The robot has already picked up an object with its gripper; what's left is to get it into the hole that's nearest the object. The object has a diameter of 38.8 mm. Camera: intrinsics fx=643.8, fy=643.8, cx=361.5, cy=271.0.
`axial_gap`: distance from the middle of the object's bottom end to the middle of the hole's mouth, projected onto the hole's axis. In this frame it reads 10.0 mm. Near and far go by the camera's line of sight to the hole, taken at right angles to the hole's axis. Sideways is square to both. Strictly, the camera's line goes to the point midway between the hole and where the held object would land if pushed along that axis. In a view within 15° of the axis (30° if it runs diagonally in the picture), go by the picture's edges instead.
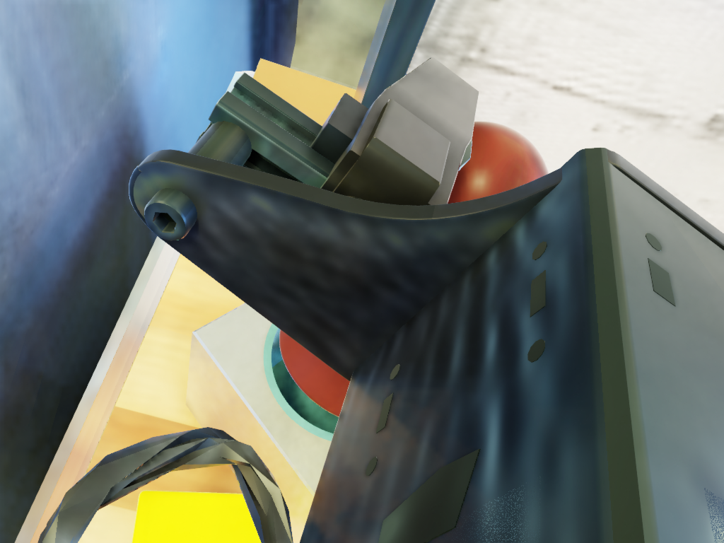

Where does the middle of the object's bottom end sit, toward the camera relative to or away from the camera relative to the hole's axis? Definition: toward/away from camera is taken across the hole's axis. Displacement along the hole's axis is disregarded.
Toward
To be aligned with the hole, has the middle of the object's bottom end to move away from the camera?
Yes
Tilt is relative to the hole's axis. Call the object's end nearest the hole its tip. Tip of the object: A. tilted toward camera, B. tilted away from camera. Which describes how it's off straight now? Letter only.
A
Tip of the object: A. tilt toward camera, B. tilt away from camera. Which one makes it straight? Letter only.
B
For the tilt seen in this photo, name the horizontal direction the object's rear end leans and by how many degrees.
Right, 6.9°
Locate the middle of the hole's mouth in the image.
[349, 360]
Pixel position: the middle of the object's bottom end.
[347, 360]
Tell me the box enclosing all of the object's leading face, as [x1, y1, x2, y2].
[277, 303, 411, 426]
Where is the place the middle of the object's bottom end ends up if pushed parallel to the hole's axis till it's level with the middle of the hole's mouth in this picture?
[338, 376]
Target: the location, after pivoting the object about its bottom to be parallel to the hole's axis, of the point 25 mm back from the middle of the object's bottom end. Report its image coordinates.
[373, 313]
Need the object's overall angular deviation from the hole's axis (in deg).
20.8
